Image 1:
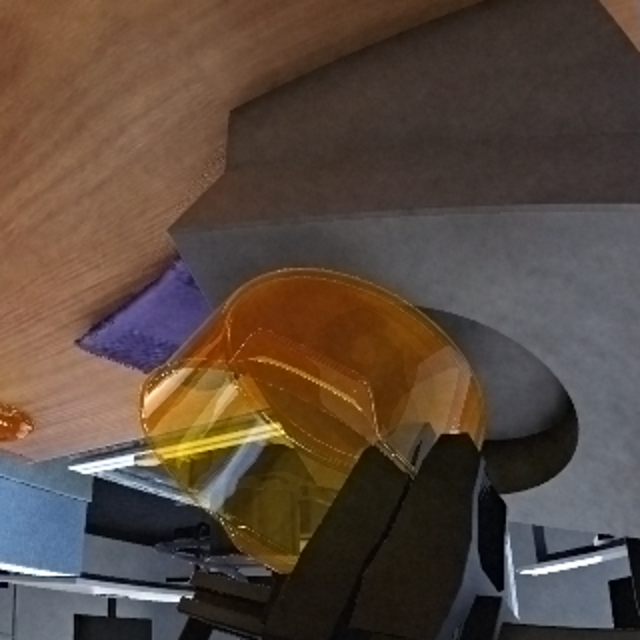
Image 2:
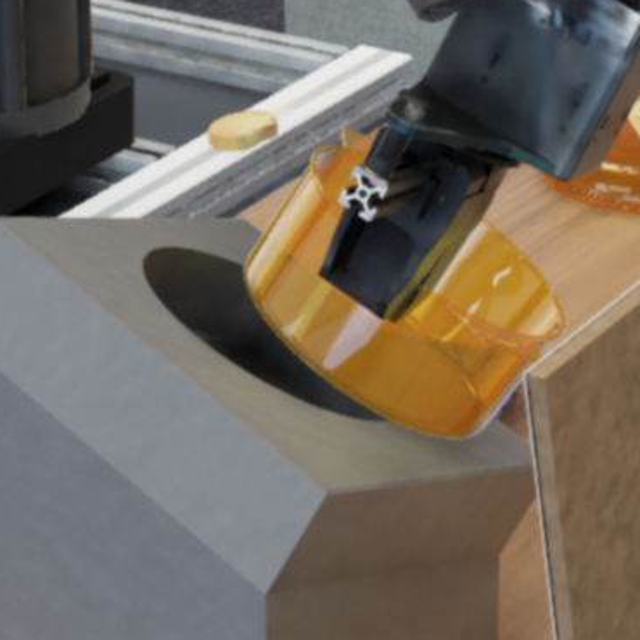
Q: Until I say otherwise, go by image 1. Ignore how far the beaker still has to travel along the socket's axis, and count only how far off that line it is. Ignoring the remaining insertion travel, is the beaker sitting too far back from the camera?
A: No.
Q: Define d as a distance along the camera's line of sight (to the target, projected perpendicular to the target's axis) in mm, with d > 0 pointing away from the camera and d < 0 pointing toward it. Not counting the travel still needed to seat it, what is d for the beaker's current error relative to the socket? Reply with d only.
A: -2.8
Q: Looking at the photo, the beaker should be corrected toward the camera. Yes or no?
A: No
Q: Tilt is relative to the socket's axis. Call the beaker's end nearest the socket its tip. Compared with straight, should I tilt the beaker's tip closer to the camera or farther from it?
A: Closer to the camera.
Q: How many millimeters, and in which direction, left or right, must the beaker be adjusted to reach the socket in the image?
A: 25.7 mm, right
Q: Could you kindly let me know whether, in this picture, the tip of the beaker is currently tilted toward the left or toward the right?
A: The tip is tilted toward the right.
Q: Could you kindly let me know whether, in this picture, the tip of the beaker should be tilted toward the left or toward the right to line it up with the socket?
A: The tip should be tilted toward the left.
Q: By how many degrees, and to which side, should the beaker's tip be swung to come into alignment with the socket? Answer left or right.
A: 2 degrees, left
